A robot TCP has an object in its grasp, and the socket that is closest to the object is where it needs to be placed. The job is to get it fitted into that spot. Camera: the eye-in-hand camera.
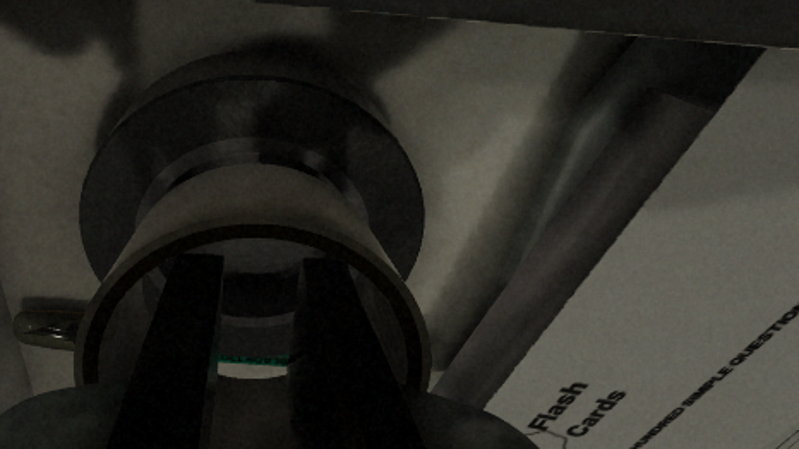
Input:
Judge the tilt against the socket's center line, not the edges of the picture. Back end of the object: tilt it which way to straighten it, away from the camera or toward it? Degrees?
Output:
Away from the camera, 13°
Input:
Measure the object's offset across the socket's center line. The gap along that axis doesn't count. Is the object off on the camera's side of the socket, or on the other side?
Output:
the camera's side
